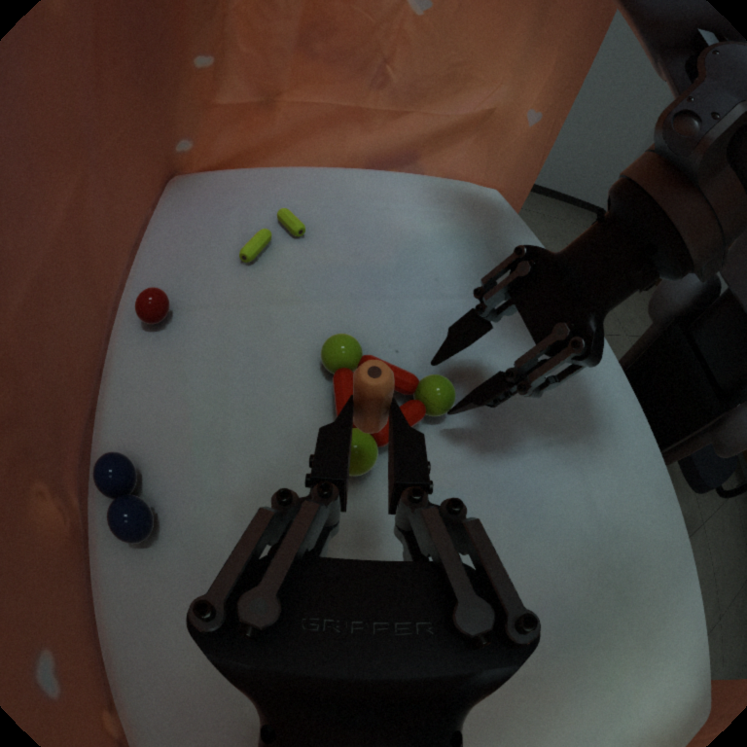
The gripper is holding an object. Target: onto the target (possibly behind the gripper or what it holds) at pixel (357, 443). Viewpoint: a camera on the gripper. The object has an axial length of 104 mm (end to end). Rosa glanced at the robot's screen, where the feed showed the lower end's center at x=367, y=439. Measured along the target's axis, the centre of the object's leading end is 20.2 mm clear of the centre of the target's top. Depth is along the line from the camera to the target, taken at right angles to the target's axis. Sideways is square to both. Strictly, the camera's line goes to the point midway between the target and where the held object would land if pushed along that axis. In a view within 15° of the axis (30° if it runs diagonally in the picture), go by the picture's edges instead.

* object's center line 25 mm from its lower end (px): x=369, y=423
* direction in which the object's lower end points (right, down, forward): [-0.05, 0.53, 0.84]
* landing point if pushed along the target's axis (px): x=362, y=450
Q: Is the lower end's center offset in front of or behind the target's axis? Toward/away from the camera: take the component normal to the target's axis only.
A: in front
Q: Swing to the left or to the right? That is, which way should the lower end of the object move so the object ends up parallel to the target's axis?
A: left
